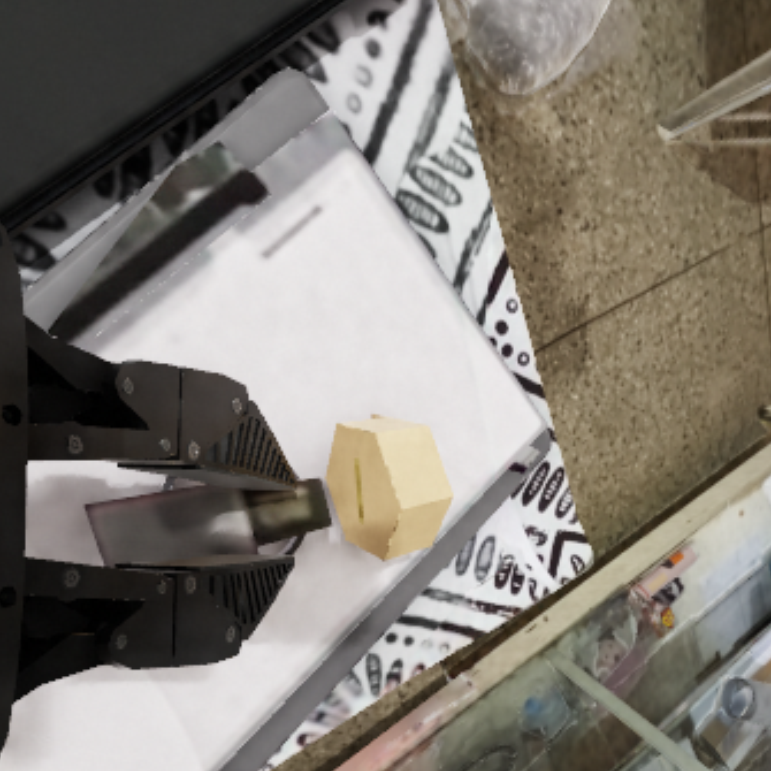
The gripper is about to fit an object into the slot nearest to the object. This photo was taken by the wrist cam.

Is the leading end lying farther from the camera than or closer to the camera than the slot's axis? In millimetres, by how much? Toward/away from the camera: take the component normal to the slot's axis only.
farther, 15.9 mm
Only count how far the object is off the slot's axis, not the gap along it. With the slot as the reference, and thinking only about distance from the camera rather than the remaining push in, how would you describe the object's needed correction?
Closer to the camera
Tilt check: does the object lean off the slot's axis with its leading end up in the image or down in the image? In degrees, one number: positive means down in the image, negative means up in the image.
0
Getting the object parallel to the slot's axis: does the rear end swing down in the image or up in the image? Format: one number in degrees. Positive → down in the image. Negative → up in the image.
0
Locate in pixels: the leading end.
(326, 501)
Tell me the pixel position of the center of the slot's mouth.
(359, 492)
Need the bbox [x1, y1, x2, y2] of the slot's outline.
[354, 464, 363, 518]
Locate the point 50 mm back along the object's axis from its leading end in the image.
(209, 528)
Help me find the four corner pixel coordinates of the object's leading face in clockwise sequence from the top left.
(320, 476), (323, 476), (332, 525), (330, 525)
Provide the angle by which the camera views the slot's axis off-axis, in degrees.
62°
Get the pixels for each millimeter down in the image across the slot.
2.3
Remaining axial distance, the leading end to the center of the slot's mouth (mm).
8.3 mm
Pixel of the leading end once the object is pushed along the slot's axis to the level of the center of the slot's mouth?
(343, 497)
